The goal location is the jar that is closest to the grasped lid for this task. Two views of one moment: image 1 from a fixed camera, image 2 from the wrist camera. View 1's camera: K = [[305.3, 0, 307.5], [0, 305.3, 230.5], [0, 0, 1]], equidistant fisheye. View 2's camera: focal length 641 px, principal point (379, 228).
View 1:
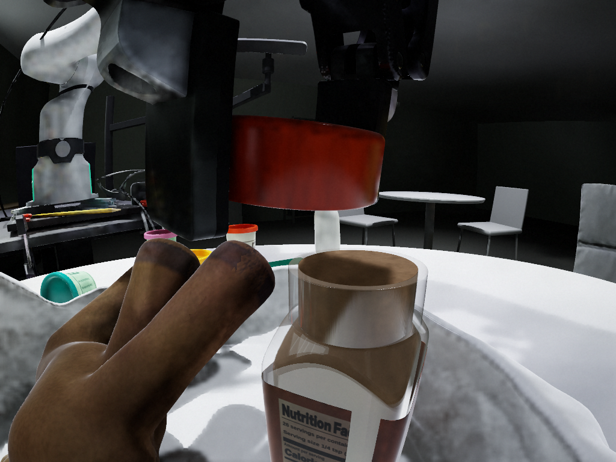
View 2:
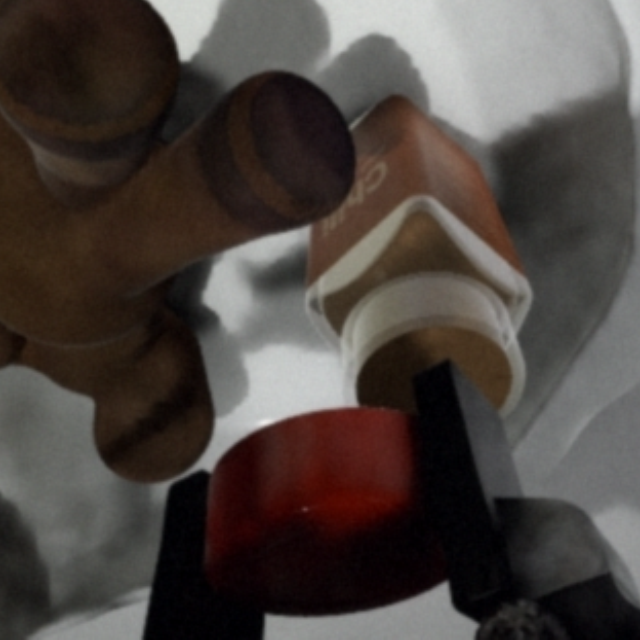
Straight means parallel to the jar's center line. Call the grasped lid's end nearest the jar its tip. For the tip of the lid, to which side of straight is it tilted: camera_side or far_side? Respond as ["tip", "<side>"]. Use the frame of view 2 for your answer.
["tip", "camera_side"]
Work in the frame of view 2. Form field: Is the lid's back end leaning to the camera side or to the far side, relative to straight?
The back end leans 10° to the far side.
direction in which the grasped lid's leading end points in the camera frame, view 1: [-0.12, 0.94, 0.32]
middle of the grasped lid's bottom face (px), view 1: (284, 185)
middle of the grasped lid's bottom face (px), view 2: (337, 478)
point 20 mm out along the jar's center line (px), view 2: (447, 470)
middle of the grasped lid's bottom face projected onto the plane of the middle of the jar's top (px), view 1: (286, 270)
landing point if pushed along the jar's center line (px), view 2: (338, 389)
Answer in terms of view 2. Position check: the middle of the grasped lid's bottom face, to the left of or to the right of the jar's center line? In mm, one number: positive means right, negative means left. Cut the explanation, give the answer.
-20
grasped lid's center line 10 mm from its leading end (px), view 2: (342, 535)
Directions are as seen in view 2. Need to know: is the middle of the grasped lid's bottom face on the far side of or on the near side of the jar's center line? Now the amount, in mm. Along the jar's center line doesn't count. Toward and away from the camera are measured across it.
2 mm to the near side
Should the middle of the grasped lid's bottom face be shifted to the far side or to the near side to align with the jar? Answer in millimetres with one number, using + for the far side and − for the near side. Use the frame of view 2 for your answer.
2
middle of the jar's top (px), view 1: (358, 263)
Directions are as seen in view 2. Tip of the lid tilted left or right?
Left
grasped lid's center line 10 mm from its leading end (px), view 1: (289, 144)
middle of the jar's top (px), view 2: (434, 388)
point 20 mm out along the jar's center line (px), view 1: (360, 189)
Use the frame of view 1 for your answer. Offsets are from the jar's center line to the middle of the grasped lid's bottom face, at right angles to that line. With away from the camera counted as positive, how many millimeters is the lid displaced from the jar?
-6 mm
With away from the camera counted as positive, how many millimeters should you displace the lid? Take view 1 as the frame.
6 mm
